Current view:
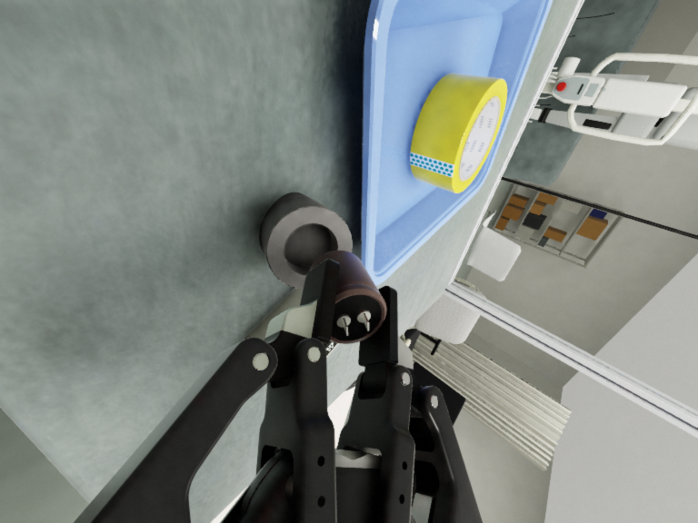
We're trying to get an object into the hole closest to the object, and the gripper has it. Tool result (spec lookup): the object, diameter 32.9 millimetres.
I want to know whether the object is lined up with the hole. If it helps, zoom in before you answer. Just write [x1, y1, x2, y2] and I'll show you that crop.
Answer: [250, 160, 450, 360]
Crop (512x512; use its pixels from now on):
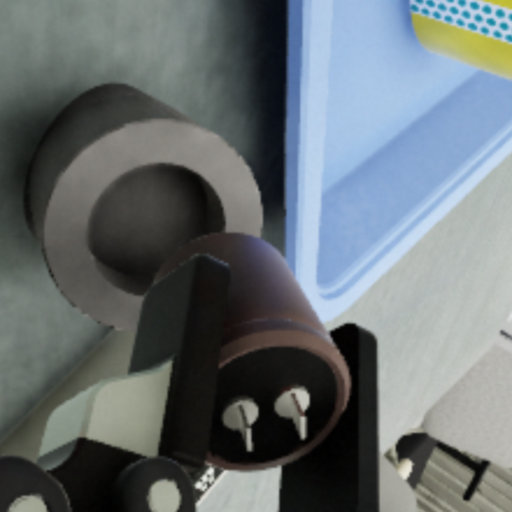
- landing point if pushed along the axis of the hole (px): (193, 260)
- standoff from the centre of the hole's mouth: 21 mm

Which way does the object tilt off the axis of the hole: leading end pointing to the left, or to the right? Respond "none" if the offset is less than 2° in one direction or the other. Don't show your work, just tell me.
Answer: right

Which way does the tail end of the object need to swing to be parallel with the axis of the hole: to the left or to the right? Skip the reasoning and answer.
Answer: right
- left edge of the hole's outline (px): (87, 241)

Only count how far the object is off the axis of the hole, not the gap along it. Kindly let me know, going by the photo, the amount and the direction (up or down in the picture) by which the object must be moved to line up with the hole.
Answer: Up, 9 mm
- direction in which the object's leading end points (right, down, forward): [-0.25, -0.49, 0.83]

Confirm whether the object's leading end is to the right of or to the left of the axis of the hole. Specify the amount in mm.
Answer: right, 9 mm

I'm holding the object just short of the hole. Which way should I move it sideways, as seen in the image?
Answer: Left.
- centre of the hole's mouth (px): (158, 232)

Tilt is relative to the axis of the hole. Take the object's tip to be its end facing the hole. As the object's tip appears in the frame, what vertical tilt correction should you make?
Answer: Tip tilted down
